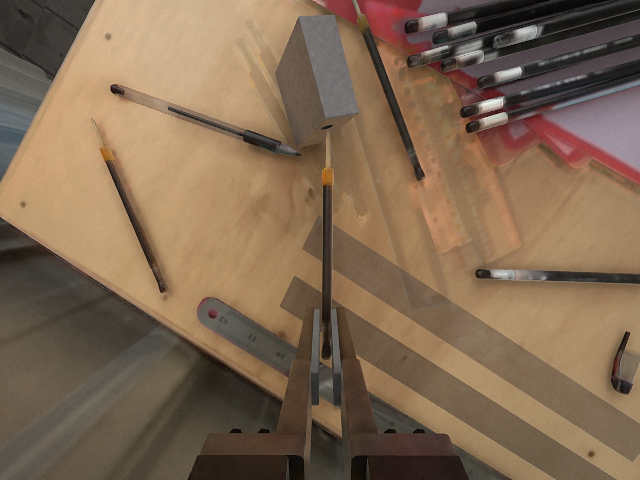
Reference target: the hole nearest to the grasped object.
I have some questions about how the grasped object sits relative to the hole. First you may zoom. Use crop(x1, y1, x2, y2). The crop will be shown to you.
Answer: crop(280, 100, 380, 200)
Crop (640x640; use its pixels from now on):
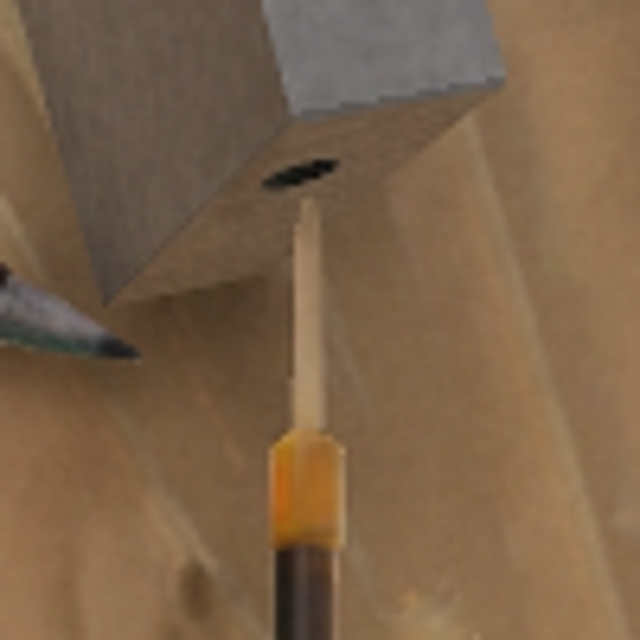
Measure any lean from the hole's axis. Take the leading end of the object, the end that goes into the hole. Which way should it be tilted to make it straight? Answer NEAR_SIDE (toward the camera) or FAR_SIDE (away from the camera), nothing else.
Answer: NEAR_SIDE
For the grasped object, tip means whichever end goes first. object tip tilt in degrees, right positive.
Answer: 16
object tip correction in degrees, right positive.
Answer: -16
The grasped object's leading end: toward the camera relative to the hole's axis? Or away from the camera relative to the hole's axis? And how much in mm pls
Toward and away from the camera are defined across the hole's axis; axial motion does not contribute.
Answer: Unclear from this view: somewhere between 2 mm toward and 8 mm away. A closer look or another angle would help.
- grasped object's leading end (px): [308, 198]
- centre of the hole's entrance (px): [300, 174]
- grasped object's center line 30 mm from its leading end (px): [305, 549]
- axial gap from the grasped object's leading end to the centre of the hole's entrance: 2 mm
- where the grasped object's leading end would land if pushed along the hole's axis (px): [301, 173]
